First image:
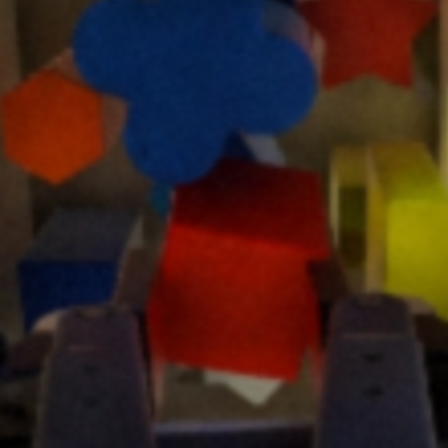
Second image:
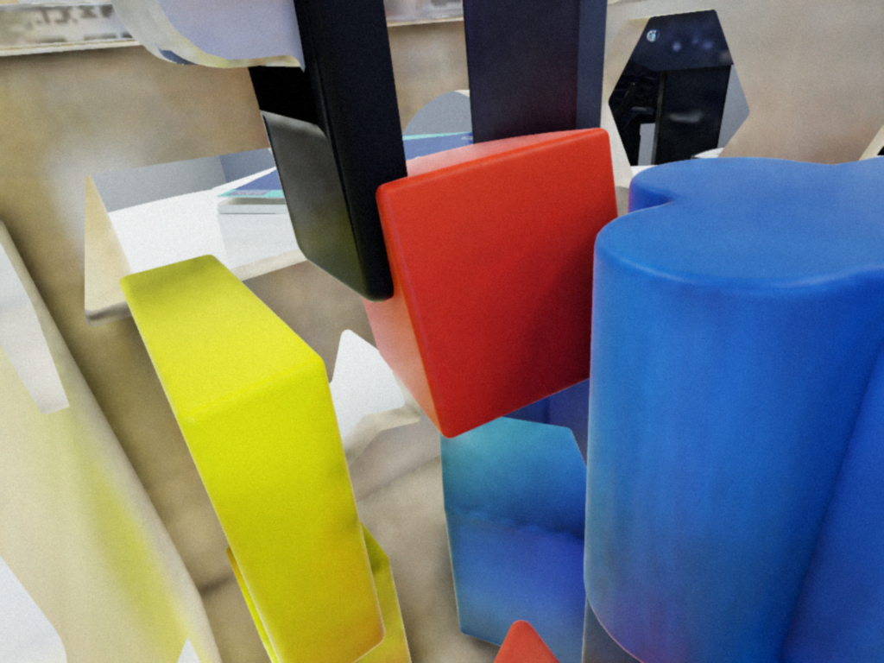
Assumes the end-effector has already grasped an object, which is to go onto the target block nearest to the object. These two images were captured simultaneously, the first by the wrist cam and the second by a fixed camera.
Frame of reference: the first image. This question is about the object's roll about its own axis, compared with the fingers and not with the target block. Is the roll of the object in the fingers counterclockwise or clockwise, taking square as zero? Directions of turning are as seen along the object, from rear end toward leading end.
Clockwise
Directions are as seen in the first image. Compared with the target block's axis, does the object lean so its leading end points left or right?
Left
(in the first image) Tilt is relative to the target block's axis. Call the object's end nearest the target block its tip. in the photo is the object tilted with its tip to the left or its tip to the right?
left
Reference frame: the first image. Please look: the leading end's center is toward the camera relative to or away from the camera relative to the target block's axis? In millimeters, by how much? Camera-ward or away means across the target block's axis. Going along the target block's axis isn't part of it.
Toward, 6.0 mm
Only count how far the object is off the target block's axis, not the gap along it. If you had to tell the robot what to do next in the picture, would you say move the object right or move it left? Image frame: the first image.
I'd say move it left.
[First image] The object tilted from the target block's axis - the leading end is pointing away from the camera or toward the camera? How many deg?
Toward, 6°
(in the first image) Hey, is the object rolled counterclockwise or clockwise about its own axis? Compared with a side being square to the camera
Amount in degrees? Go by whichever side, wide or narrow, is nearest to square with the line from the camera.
Clockwise, 12°
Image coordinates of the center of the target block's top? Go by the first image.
(216, 201)
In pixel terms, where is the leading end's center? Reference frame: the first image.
(237, 223)
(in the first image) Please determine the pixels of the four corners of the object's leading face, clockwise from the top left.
(180, 146), (320, 170), (291, 295), (158, 274)
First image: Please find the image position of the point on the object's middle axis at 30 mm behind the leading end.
(239, 295)
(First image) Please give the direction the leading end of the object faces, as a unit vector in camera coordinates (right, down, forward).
[-0.04, -0.35, 0.94]
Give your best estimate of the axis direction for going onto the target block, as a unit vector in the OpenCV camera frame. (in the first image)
[0.02, -0.24, 0.97]
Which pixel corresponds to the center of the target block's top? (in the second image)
(509, 463)
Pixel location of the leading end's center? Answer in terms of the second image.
(492, 358)
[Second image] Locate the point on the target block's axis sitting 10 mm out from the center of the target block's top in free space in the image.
(508, 423)
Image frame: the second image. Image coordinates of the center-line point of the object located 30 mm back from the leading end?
(456, 163)
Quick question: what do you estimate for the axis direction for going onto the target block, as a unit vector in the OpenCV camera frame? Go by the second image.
[0.09, 0.87, 0.49]
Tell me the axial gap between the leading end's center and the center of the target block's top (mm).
29.9 mm
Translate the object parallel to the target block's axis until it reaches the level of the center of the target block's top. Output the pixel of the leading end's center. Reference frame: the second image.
(499, 493)
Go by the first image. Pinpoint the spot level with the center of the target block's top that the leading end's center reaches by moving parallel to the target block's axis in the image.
(243, 182)
